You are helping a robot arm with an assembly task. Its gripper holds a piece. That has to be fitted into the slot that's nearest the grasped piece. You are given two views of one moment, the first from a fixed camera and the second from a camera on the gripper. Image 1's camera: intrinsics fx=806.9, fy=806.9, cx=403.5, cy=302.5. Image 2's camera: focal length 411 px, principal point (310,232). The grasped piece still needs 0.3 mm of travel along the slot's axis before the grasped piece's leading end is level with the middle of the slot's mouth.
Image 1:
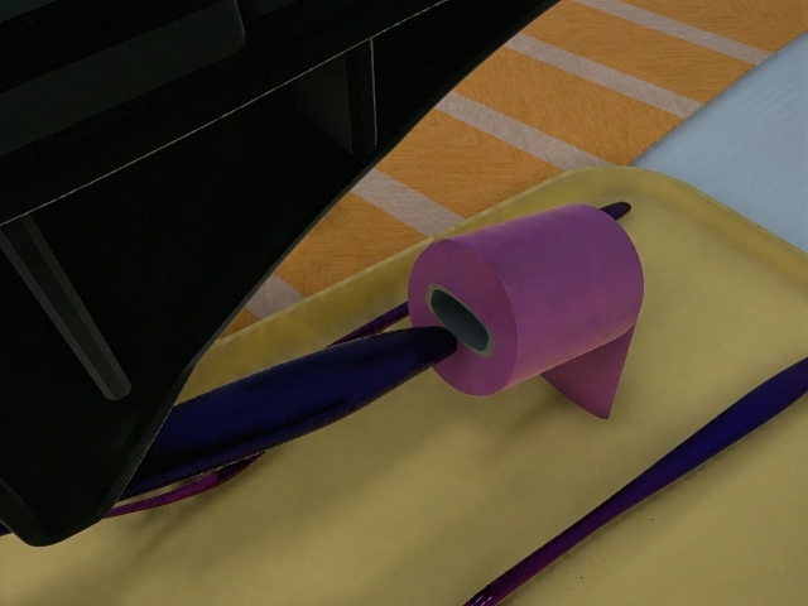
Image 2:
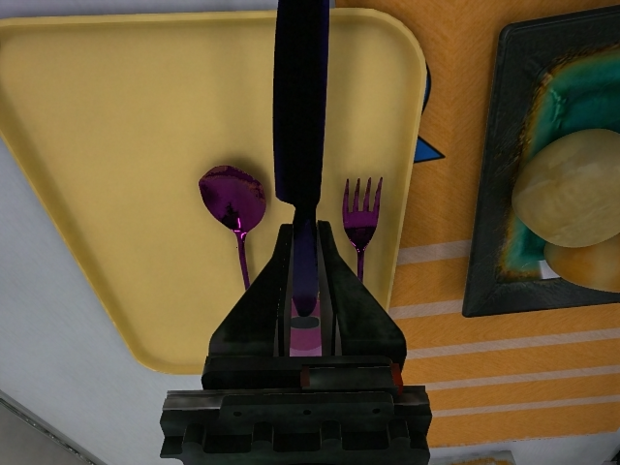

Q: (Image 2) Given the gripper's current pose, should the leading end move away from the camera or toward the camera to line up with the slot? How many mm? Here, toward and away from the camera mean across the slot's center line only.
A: 4.8 mm toward
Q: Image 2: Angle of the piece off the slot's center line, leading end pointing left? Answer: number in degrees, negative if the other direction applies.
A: 2
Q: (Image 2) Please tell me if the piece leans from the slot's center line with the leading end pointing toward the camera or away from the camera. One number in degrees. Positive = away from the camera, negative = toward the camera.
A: -2
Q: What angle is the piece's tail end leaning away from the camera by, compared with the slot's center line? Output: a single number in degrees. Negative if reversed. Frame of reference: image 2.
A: 2
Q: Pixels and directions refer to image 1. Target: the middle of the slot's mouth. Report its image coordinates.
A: (458,319)
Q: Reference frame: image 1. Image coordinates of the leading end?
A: (453,336)
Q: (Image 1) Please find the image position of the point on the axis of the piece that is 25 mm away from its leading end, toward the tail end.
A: (363,370)
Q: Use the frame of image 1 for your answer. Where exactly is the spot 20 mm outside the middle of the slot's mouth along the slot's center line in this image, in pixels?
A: (389,344)
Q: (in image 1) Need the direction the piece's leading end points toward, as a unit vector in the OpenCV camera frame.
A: [0.80, -0.27, 0.54]
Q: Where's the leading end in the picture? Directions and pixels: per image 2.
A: (304,315)
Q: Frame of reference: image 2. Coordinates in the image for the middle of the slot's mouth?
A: (304,322)
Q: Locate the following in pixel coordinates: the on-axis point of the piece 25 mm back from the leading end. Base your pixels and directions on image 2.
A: (303,296)
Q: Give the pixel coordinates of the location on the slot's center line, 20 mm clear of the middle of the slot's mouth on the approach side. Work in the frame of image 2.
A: (303,309)
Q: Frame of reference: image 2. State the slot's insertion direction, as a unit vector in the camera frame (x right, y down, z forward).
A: [0.02, 0.58, 0.81]
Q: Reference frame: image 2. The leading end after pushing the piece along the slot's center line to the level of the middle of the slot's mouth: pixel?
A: (304,315)
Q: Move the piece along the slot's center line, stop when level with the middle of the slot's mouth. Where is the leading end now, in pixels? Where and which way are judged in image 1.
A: (454,336)
